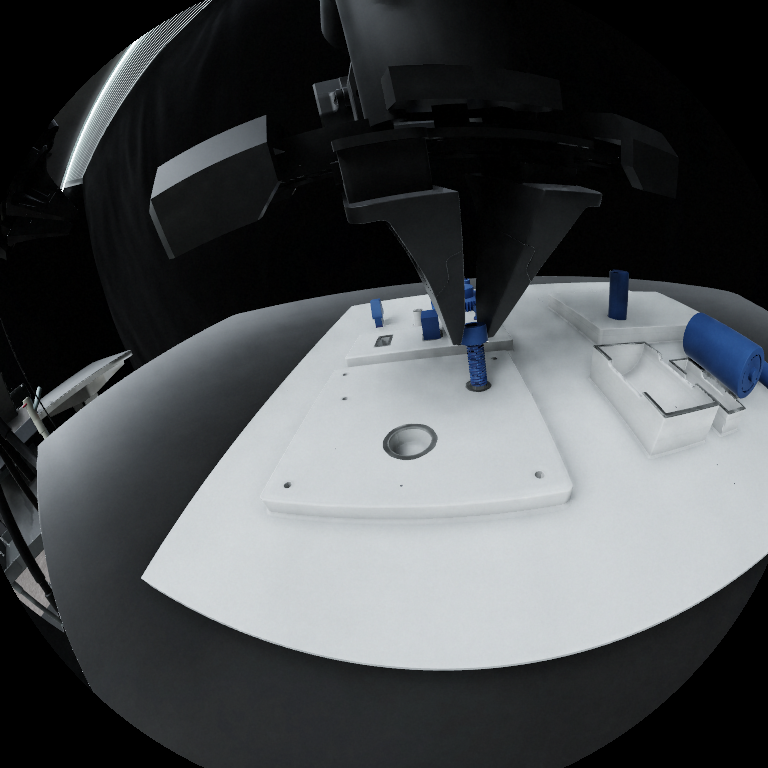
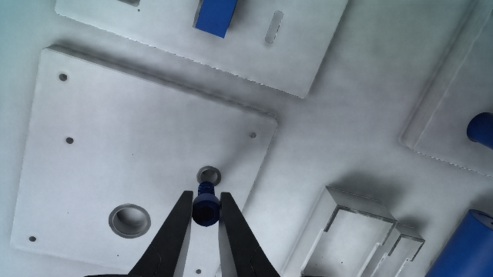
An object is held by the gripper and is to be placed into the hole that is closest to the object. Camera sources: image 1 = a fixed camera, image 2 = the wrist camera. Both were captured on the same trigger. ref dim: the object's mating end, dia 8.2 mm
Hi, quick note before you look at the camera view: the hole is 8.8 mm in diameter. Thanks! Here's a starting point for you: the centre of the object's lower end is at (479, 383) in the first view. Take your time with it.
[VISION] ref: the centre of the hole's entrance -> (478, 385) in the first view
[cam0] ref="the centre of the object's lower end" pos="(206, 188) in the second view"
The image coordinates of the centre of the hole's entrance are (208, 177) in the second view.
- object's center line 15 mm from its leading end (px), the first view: (475, 353)
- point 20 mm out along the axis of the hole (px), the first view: (476, 347)
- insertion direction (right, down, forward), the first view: [0.19, 0.86, 0.47]
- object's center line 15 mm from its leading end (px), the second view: (206, 200)
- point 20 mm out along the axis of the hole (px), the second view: (209, 197)
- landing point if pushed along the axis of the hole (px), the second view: (206, 184)
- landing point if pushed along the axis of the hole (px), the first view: (479, 390)

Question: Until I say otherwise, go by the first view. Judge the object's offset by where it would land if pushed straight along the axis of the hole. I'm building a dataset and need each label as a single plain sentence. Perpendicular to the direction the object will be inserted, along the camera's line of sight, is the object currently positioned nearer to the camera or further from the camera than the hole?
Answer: It is positioned nearer to the camera.

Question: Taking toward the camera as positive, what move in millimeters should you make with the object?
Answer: -5 mm

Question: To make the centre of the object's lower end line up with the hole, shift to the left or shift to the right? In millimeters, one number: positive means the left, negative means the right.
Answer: 0

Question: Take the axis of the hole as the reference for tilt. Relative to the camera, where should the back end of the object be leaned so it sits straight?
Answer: Toward the camera

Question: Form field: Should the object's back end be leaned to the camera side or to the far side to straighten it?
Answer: The back end should be leaned 7° to the camera side.

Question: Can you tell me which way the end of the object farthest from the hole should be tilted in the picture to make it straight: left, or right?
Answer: Right

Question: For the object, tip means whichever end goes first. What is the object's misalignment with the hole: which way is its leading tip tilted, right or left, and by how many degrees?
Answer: Right, 4 degrees

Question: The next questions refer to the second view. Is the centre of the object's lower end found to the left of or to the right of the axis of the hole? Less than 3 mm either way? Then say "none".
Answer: none

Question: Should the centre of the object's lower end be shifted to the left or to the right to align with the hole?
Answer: right
